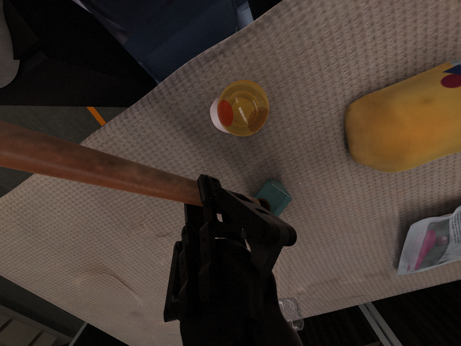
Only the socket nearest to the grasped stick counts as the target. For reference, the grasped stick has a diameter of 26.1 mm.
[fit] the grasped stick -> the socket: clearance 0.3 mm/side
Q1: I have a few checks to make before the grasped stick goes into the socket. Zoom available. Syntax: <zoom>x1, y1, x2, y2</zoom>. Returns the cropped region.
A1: <zoom>210, 140, 310, 240</zoom>
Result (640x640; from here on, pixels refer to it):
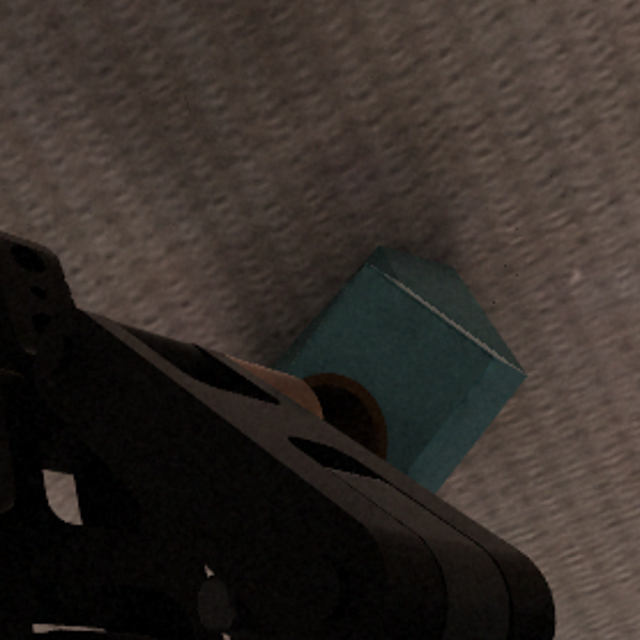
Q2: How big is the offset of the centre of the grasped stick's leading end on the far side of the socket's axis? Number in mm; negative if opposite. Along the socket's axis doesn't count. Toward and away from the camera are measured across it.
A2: 3.5
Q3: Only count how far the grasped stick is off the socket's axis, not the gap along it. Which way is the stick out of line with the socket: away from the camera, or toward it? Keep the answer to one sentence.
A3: It is out of line away from the camera.
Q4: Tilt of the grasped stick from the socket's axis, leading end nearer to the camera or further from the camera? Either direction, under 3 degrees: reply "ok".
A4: nearer
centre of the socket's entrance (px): (323, 441)
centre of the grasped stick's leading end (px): (280, 432)
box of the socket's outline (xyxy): [274, 384, 376, 500]
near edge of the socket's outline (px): (374, 455)
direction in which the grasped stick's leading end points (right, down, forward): [0.77, 0.30, 0.56]
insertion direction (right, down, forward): [0.63, 0.31, 0.71]
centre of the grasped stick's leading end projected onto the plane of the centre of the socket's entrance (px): (310, 440)
